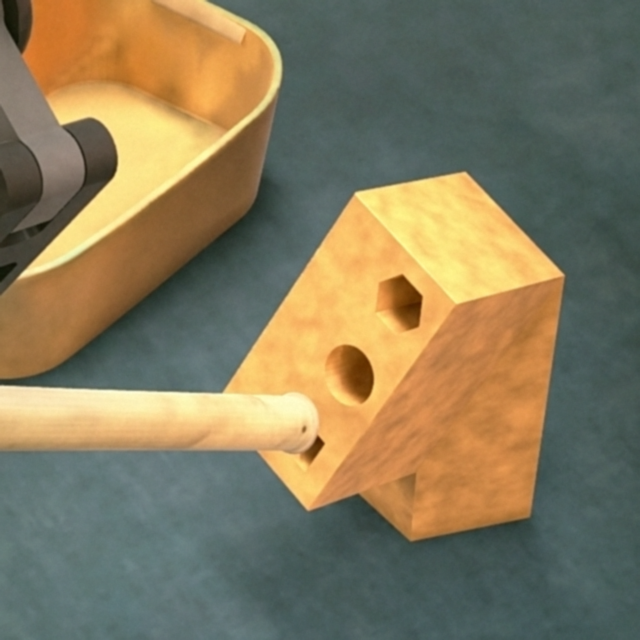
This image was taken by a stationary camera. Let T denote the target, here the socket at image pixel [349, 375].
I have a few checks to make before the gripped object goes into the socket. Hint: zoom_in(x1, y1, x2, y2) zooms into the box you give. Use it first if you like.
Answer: zoom_in(80, 240, 430, 590)
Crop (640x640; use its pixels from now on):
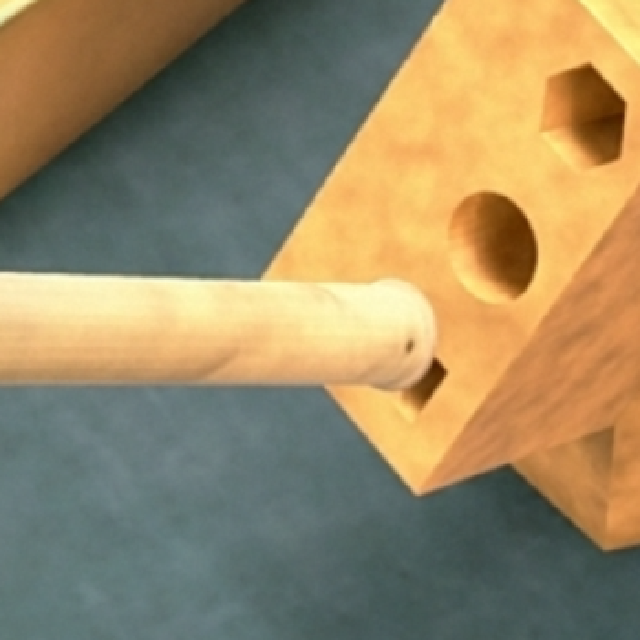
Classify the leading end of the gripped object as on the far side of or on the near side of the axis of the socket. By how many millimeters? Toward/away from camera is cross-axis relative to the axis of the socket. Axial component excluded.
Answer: 6.2 mm to the far side
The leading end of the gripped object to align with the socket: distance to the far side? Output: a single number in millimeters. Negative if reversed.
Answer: -6.2
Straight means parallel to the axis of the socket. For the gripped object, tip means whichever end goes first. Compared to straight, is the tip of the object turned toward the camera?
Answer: No
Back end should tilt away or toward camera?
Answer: away
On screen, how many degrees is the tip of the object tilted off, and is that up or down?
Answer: 10°, down
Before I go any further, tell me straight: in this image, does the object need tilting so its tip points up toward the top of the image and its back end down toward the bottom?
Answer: Yes
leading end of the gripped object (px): (390, 335)
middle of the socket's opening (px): (492, 247)
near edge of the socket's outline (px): (534, 234)
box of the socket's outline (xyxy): [447, 191, 537, 303]
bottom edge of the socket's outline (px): (508, 302)
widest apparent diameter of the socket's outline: 114 px
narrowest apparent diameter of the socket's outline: 88 px
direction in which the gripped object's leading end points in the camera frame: [0.55, 0.05, 0.83]
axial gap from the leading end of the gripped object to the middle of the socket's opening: 21.6 mm
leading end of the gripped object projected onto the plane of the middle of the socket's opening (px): (478, 308)
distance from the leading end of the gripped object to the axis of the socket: 10.5 mm
